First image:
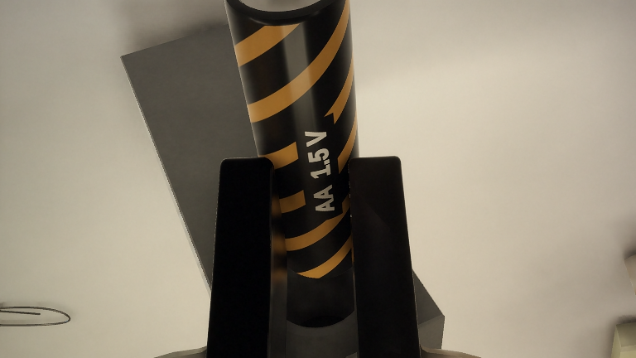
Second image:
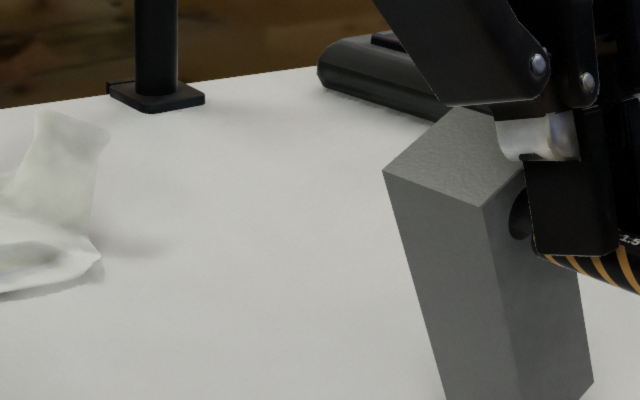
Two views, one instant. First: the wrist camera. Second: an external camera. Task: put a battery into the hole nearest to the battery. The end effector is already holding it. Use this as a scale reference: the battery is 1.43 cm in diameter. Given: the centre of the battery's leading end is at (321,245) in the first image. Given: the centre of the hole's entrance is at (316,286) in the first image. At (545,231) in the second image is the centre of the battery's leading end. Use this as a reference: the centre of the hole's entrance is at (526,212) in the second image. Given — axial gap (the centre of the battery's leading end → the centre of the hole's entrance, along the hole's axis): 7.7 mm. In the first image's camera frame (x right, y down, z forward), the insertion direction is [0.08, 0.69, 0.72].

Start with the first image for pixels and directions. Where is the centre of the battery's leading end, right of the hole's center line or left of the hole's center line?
right

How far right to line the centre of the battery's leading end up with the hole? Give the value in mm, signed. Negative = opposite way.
-2

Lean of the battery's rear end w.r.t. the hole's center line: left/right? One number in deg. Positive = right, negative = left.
-1

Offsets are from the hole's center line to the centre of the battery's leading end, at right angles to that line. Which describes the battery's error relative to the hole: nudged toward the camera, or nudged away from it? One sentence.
It's nudged away from the camera.

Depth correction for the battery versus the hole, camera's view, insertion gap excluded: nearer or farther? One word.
nearer

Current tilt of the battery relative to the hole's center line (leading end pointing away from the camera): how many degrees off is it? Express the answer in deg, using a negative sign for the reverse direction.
1
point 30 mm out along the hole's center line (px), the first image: (299,163)
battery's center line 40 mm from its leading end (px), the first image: (293,46)
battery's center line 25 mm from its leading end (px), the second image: (626,260)
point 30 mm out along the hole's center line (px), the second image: (621,247)
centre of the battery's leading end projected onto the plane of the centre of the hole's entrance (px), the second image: (522,223)
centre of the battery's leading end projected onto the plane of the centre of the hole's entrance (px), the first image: (325,272)
